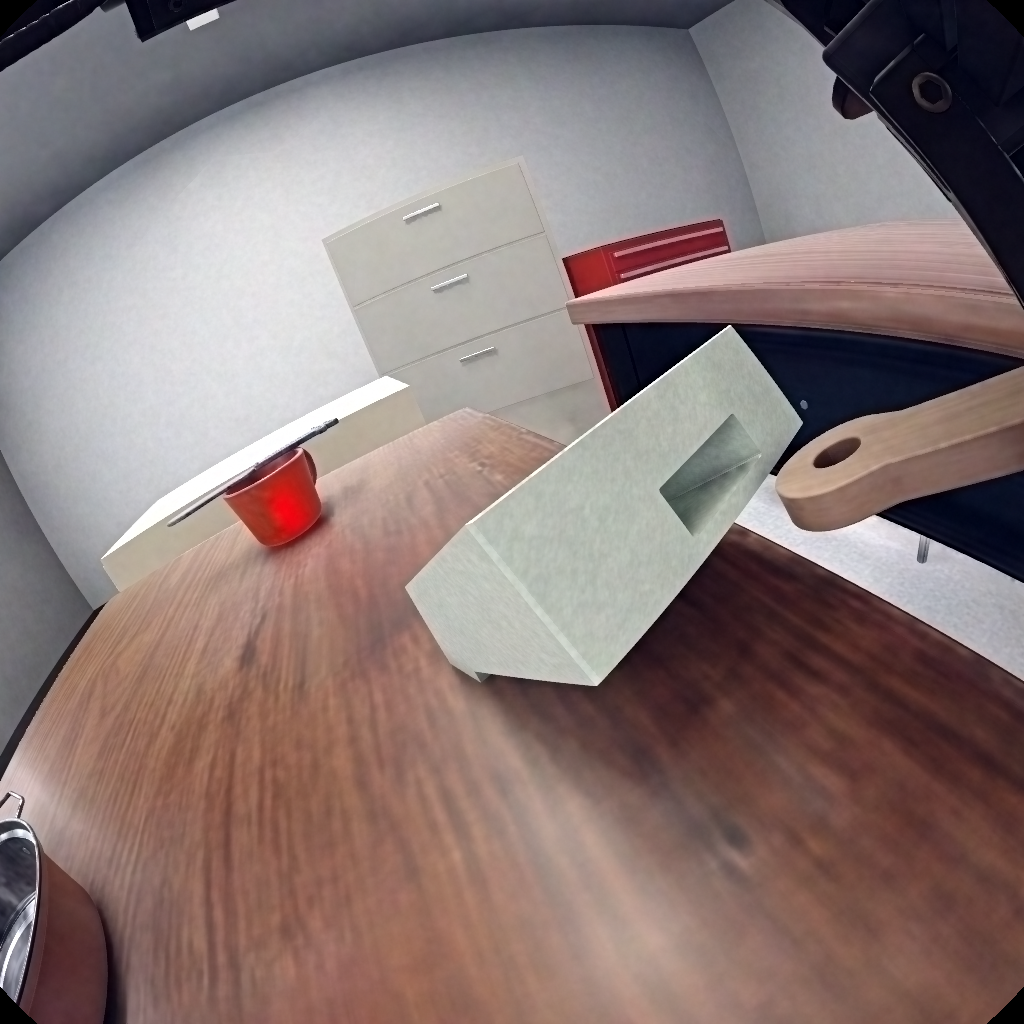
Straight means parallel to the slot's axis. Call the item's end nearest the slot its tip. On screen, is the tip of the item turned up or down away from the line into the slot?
up

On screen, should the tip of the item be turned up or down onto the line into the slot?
down

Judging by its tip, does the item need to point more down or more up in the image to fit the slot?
down

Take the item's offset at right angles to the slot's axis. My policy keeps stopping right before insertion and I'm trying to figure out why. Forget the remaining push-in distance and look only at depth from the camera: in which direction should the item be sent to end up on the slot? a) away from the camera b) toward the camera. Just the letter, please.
b

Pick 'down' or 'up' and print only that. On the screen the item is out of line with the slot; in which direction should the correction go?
up

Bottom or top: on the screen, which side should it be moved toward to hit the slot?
top

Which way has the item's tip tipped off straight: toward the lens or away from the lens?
Toward the lens, by 2°.

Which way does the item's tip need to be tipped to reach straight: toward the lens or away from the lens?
Away from the lens, by 2°.
